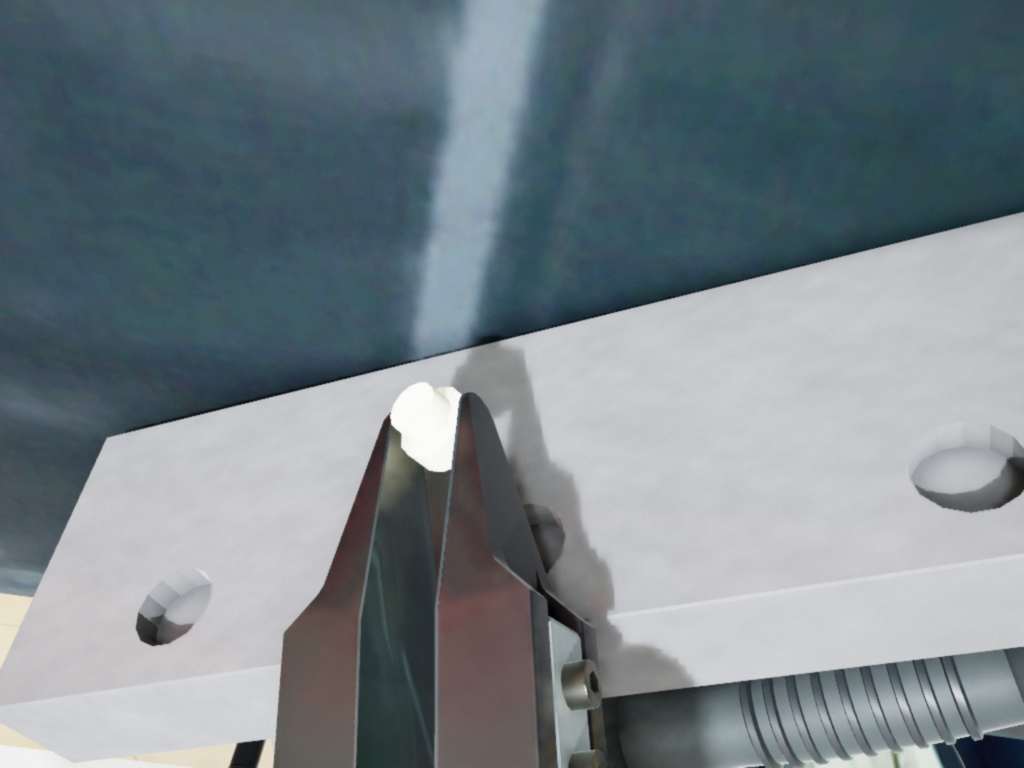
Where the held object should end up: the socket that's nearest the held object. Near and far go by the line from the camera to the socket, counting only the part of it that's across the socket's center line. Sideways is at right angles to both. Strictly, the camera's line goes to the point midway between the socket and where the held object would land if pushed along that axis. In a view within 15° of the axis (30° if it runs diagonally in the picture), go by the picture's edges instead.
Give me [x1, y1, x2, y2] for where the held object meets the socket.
[340, 370, 680, 710]
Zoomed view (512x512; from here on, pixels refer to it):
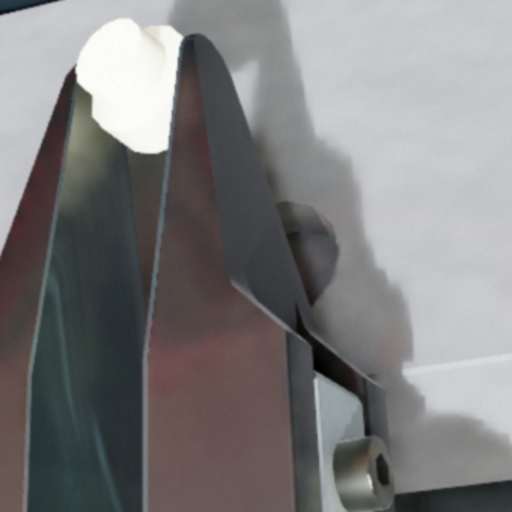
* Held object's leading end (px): [171, 104]
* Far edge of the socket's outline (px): [239, 215]
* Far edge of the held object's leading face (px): [151, 71]
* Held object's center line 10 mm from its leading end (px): [107, 54]
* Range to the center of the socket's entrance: 14.9 cm
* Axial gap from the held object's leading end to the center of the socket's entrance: 23.0 mm
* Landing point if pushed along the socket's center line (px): [252, 231]

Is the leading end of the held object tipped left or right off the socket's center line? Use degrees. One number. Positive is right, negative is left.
15

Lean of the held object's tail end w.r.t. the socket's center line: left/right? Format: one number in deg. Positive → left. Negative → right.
15

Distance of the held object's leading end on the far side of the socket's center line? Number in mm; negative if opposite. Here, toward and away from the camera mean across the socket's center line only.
5.0
